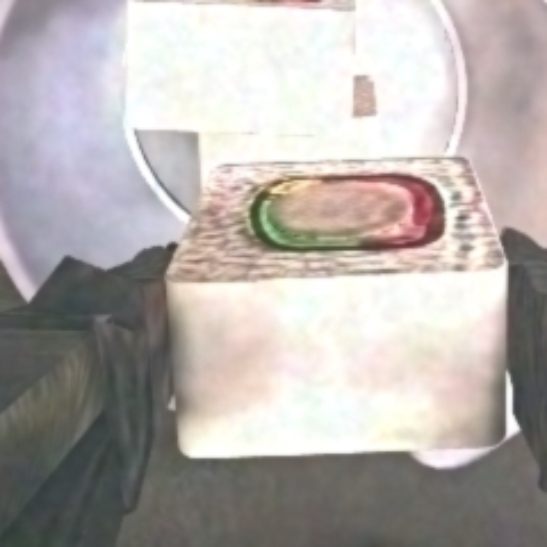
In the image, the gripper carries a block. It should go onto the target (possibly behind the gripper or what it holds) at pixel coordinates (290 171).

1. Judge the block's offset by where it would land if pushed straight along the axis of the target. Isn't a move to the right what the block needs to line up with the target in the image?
No
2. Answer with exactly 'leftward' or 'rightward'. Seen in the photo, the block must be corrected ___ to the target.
leftward
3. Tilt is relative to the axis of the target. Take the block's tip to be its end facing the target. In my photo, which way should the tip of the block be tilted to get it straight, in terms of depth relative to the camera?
Away from the camera
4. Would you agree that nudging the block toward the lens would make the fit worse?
Yes
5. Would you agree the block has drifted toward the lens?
Yes
